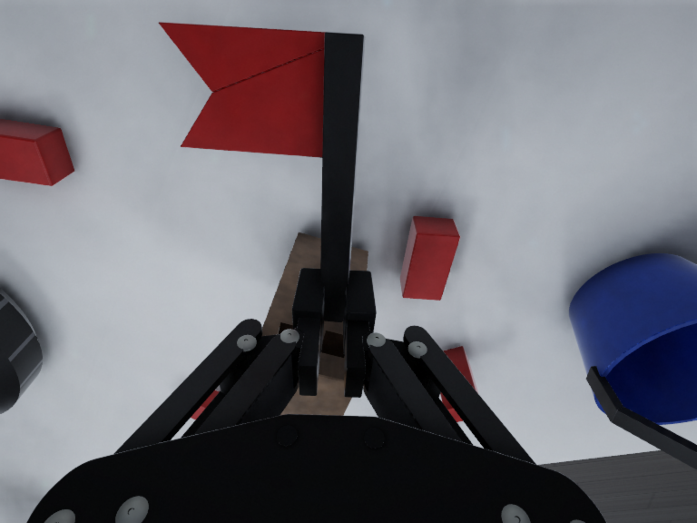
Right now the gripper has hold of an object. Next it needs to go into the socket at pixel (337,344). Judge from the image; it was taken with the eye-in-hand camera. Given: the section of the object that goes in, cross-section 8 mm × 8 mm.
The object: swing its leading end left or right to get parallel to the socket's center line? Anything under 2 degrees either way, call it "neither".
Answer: Left
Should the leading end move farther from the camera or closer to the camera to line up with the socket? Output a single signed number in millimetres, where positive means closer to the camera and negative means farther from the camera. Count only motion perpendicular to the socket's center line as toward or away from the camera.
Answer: -7
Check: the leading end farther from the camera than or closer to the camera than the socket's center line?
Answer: Closer
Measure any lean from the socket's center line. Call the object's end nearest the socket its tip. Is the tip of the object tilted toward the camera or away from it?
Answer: toward
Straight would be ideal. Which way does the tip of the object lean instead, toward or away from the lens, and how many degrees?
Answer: Toward the lens, 4°
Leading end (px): (333, 316)
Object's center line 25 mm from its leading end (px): (336, 247)
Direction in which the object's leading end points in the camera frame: [-0.05, 0.86, 0.51]
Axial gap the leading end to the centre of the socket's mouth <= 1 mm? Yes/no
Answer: No
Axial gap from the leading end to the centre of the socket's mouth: 19 mm
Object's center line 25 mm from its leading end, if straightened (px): (355, 255)
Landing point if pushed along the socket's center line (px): (320, 354)
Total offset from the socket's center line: 8 mm
